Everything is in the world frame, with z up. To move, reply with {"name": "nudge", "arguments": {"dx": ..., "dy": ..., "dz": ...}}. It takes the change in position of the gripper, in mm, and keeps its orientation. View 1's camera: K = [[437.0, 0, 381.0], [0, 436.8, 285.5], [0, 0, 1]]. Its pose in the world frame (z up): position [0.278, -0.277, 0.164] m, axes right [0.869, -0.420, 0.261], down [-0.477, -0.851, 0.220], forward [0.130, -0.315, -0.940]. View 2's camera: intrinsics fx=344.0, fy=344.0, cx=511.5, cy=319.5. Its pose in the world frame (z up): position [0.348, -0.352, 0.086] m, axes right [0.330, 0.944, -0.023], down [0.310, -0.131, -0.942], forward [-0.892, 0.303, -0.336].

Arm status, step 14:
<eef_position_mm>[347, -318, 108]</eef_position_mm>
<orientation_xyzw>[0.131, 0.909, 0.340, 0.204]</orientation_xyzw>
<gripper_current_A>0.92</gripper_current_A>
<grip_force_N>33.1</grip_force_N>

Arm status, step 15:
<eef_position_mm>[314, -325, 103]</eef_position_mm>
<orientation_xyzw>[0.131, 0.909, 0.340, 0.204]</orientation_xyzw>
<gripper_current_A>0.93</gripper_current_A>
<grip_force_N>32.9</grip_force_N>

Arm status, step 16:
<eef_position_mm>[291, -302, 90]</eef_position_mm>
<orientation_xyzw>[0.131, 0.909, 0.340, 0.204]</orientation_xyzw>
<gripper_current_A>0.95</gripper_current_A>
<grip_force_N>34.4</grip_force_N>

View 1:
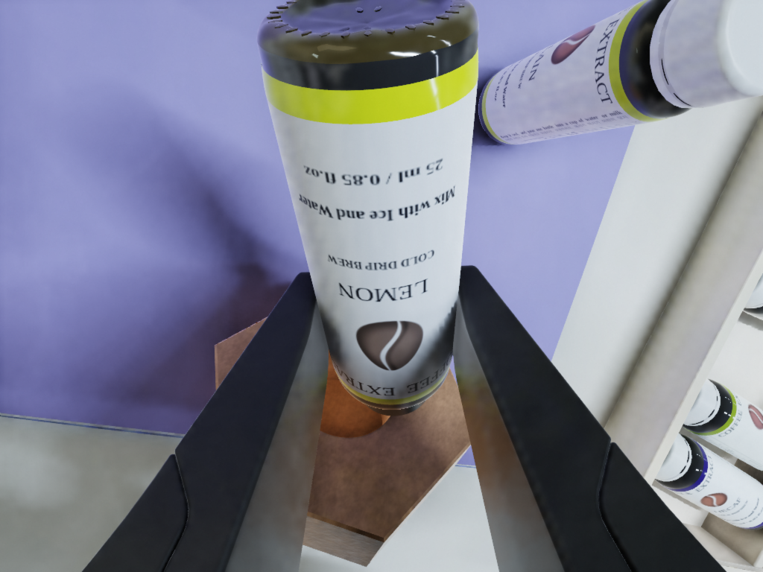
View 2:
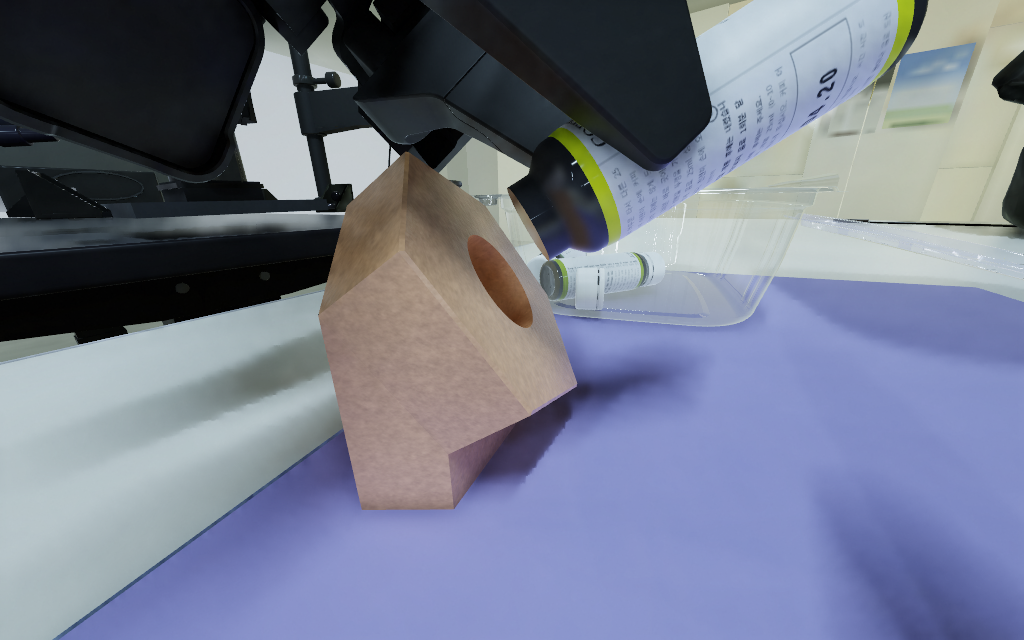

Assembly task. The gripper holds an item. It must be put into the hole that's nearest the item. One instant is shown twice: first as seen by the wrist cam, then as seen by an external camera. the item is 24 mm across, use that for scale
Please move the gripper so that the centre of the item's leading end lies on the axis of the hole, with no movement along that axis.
{"name": "nudge", "arguments": {"dx": -5, "dy": 7, "dz": -6}}

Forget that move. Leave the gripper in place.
{"name": "nudge", "arguments": {"dx": 0, "dy": 0, "dz": 0}}
